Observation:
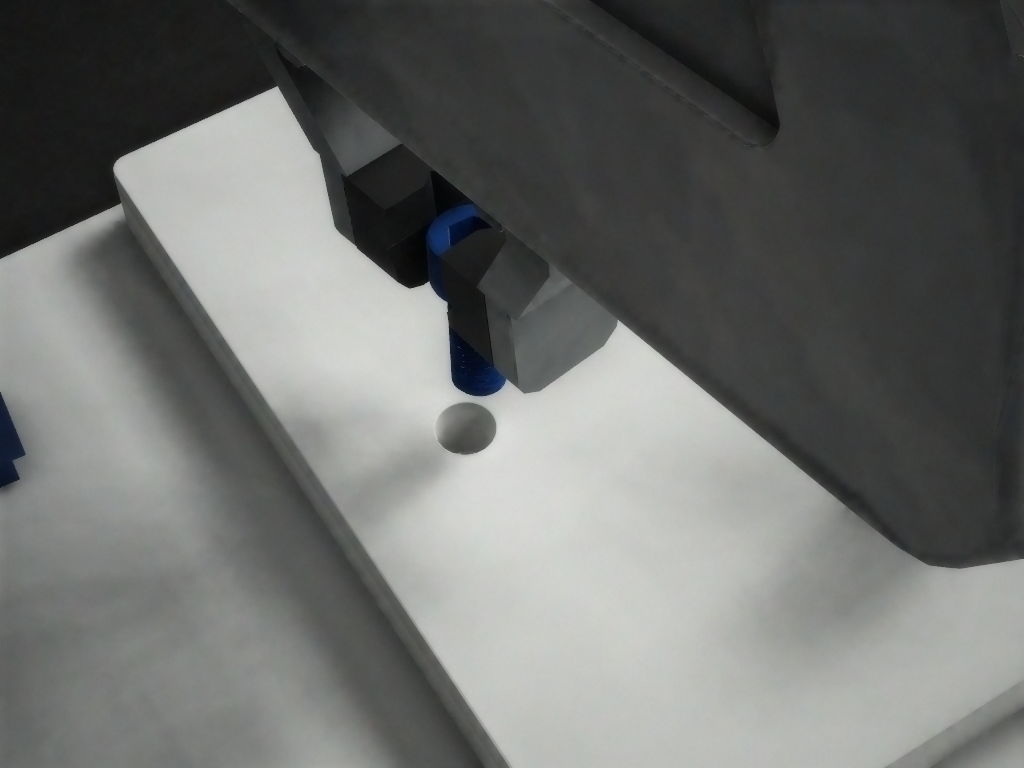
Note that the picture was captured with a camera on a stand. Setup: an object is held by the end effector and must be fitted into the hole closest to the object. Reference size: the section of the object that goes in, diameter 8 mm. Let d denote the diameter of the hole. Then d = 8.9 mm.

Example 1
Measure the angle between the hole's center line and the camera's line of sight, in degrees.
32
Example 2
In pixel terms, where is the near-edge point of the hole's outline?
(466, 453)
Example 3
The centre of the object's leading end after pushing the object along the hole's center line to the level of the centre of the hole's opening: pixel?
(480, 416)
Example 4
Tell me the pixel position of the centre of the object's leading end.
(479, 377)
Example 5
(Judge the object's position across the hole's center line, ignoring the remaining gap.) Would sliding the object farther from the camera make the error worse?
Yes
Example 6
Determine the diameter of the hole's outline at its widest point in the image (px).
60
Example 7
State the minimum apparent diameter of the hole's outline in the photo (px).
51
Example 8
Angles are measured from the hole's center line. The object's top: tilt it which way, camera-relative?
Toward the camera.
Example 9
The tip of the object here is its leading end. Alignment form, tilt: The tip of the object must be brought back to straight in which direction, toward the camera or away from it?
The tip must be brought back 9° away from the camera.
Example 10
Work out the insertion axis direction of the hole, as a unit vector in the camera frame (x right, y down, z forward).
[0.01, 0.55, 0.83]
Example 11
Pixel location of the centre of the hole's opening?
(465, 427)
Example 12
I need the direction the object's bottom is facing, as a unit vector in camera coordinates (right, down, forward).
[0.02, 0.68, 0.74]
